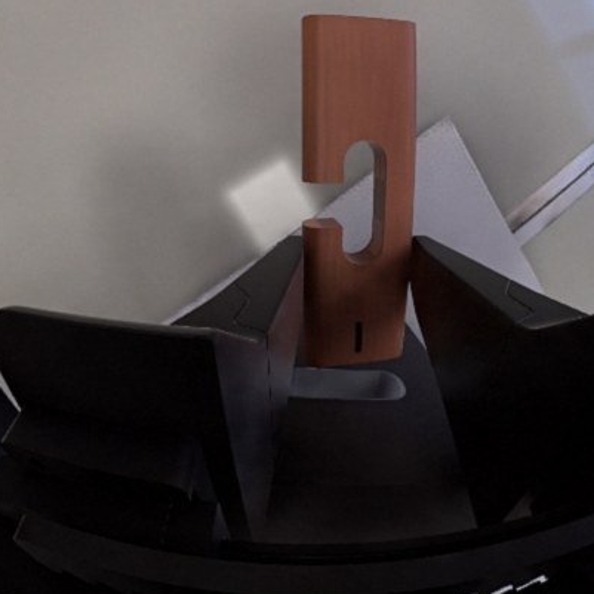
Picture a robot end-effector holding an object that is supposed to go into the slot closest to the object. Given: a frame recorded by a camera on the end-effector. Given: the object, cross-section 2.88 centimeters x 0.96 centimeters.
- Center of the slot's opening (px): (340,383)
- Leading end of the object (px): (352,354)
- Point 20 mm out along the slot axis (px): (350,320)
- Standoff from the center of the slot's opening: 9 mm
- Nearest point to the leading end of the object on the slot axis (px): (345,357)
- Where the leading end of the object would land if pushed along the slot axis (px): (348,380)
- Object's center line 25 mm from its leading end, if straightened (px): (365,271)
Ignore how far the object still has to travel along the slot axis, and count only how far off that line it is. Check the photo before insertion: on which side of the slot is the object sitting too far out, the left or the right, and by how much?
The right, 2 mm
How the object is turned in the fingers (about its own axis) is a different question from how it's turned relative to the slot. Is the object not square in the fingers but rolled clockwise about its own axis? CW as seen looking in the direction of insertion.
No
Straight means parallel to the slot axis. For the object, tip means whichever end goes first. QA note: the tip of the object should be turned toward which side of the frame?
Left
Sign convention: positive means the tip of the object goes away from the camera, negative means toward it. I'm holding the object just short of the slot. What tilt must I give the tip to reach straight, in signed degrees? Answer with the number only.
-6.0
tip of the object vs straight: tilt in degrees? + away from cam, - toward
+6.0°
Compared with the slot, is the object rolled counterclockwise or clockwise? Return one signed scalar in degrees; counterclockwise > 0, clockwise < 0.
+5.9
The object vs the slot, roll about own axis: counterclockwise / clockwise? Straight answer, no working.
Counterclockwise
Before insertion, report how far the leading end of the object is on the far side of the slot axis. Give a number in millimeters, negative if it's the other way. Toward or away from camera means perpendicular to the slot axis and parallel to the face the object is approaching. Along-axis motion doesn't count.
+3
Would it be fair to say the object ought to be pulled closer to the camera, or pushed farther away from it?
pulled
